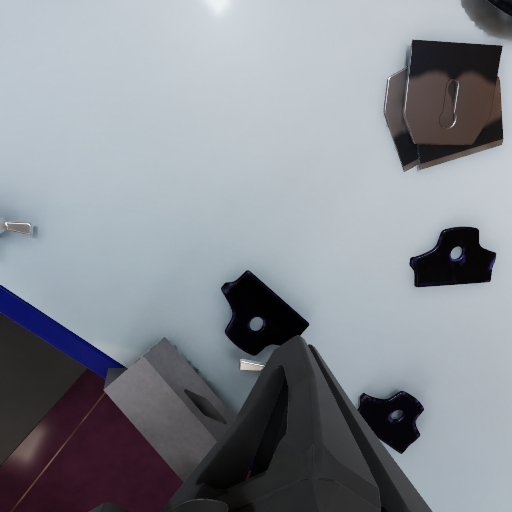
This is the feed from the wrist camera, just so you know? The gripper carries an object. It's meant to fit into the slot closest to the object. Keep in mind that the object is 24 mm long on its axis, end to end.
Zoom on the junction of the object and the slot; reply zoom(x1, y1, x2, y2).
zoom(150, 360, 300, 510)
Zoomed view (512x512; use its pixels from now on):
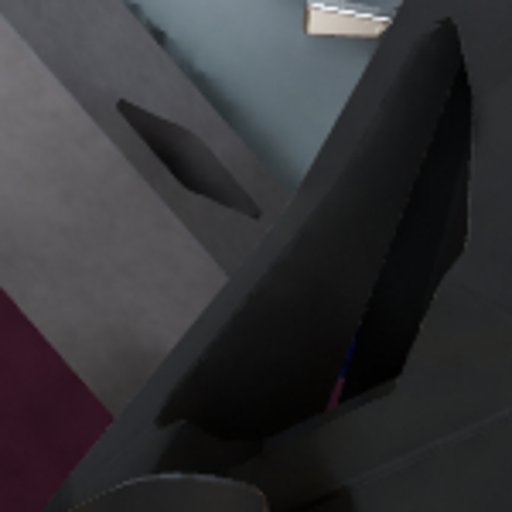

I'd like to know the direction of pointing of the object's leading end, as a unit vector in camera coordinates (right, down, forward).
[-0.68, 0.59, 0.42]

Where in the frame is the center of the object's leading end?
(361, 75)

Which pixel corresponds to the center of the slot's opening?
(190, 160)

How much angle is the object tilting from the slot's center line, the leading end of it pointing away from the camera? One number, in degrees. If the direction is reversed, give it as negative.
5

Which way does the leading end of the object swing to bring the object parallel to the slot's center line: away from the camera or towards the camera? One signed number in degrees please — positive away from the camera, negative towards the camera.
-5

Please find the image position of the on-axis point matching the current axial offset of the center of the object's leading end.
(343, 47)

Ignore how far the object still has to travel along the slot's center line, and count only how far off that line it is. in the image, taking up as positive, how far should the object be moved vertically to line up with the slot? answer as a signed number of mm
+4 mm

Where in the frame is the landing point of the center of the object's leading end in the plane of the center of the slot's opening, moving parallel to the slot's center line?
(206, 187)
